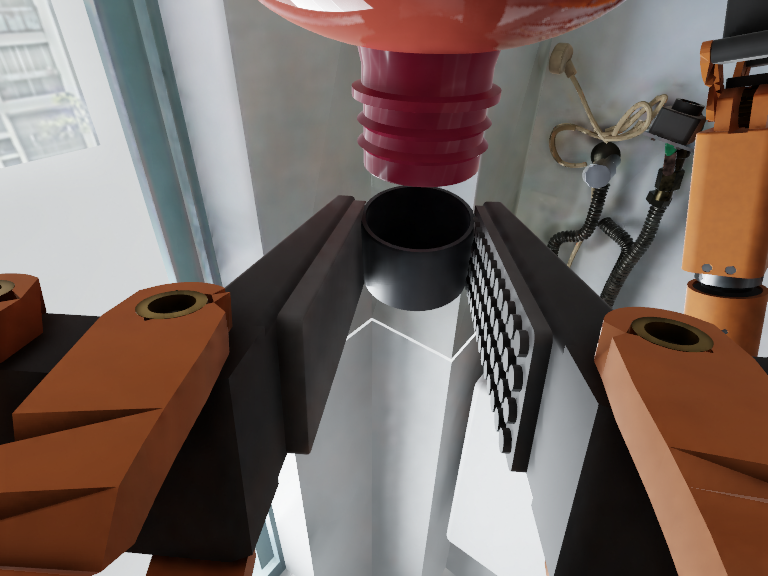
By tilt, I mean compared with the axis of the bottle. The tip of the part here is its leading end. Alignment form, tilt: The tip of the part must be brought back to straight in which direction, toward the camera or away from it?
The tip must be brought back 10° away from the camera.
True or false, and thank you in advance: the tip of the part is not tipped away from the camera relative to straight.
True
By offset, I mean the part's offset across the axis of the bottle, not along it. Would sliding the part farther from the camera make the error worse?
Yes
